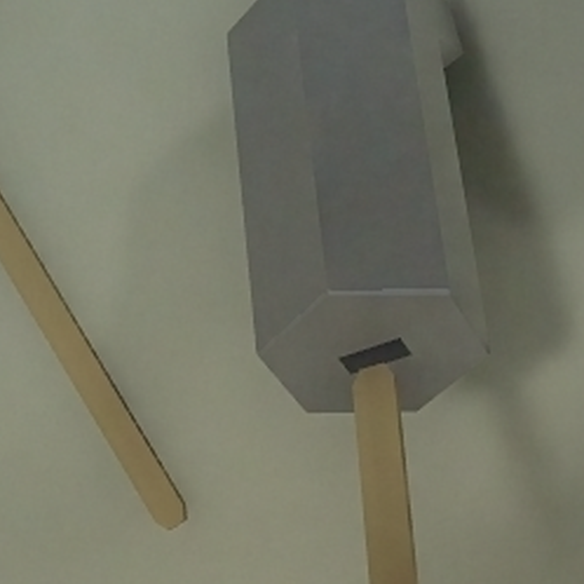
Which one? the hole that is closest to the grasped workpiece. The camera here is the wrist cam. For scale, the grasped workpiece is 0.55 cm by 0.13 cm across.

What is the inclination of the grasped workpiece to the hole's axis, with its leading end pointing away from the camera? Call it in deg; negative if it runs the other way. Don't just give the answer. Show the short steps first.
Leading end at [373, 369]
20 mm back along its center line: [386, 504]
If it were straight, that would be at [391, 507]
The difference has a component of 3.6 px nearer to the camera
At about 4.23 px/mm, that's 3.6 / 4.23 = 0.9 mm
Its rear end leans asin(0.9 / 20) = 3° that way, so its leading end points further from the camera
=> 3
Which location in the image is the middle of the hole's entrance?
[375, 356]
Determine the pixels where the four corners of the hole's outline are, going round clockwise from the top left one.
[337, 358], [400, 337], [412, 354], [350, 374]
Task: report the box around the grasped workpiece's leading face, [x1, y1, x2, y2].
[353, 360, 393, 377]
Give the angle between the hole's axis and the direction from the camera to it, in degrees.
55°
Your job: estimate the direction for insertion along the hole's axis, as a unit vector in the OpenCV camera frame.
[-0.11, -0.87, 0.48]
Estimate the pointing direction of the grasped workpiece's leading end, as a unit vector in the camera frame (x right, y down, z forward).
[-0.08, -0.85, 0.52]
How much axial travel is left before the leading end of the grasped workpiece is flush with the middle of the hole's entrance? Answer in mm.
1.6 mm
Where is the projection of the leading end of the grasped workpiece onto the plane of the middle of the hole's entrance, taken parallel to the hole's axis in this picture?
[372, 358]
